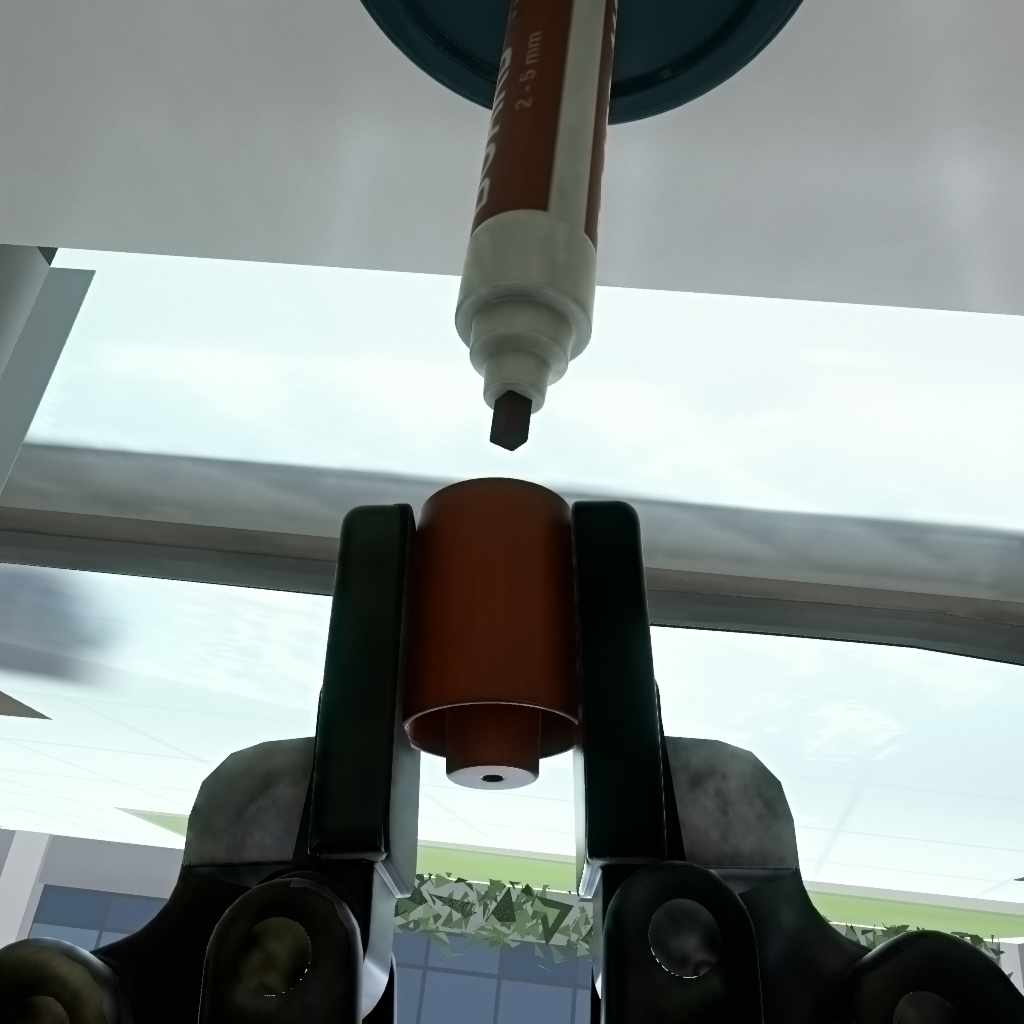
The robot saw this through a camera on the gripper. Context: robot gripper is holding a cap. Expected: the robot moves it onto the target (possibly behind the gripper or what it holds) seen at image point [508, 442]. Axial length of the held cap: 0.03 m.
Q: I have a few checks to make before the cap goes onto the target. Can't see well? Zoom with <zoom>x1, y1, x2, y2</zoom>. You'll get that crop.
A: <zoom>250, 360, 740, 850</zoom>
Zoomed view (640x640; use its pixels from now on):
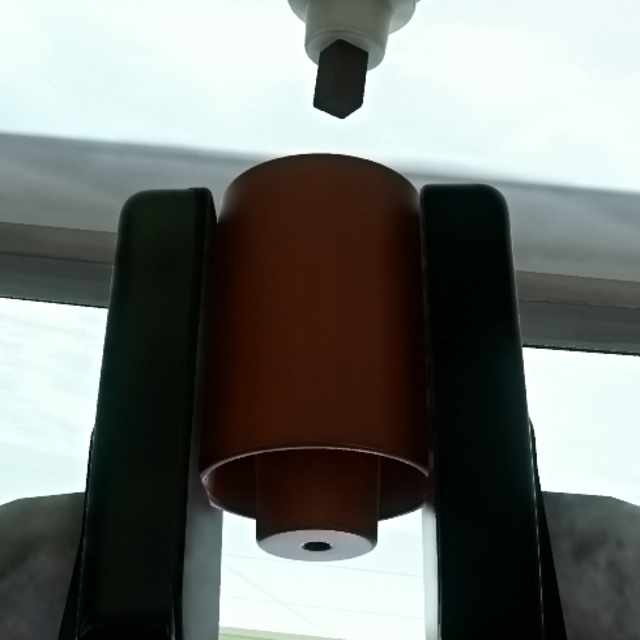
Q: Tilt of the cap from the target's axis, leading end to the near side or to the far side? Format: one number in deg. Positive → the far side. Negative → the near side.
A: 5.4
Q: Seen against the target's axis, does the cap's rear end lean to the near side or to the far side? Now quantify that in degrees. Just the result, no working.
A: near side, 5.4°
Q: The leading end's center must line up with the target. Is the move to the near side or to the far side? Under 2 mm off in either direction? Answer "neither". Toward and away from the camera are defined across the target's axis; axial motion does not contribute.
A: neither
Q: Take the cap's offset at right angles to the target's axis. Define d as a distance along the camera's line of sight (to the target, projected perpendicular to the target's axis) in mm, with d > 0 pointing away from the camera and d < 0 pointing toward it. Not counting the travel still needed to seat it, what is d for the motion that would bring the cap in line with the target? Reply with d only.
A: -1.5
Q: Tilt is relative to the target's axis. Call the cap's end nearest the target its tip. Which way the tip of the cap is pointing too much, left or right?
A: It points too much to the left.
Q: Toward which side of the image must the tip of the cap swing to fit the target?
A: Right
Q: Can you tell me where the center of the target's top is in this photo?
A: [337, 107]
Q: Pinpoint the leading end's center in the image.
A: [321, 208]
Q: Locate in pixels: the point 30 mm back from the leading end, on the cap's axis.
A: [316, 543]
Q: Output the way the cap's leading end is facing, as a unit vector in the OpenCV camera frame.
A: [0.00, -0.84, 0.54]
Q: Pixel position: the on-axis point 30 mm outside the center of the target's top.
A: [296, 423]
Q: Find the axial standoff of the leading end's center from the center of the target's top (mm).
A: 9.8 mm
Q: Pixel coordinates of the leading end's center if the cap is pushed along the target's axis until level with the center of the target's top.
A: [334, 115]
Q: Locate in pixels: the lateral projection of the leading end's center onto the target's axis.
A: [325, 201]
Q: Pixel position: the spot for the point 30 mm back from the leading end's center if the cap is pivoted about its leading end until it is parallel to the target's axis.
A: [277, 549]
